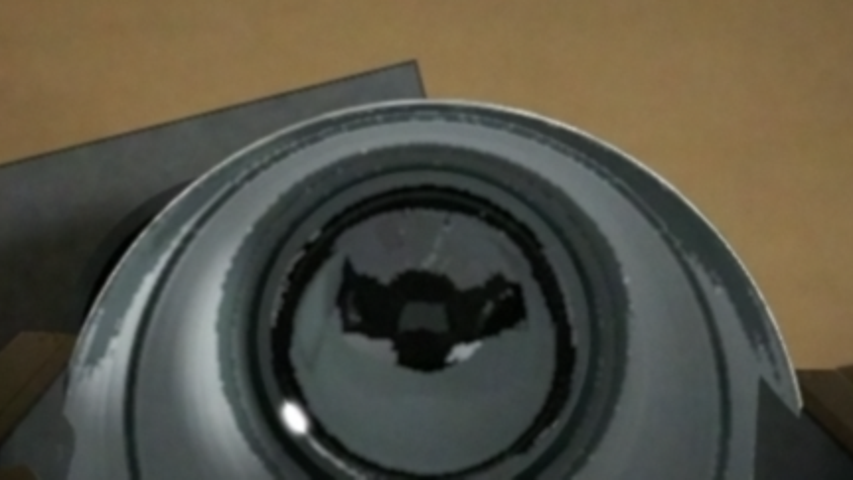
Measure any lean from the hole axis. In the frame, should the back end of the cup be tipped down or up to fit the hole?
up

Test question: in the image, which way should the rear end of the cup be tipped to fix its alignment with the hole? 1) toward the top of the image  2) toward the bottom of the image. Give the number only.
1

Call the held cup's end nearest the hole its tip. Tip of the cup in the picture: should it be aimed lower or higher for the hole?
lower

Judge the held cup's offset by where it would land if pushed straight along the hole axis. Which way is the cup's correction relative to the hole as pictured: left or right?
Left

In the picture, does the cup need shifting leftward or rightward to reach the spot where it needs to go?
It needs shifting leftward.
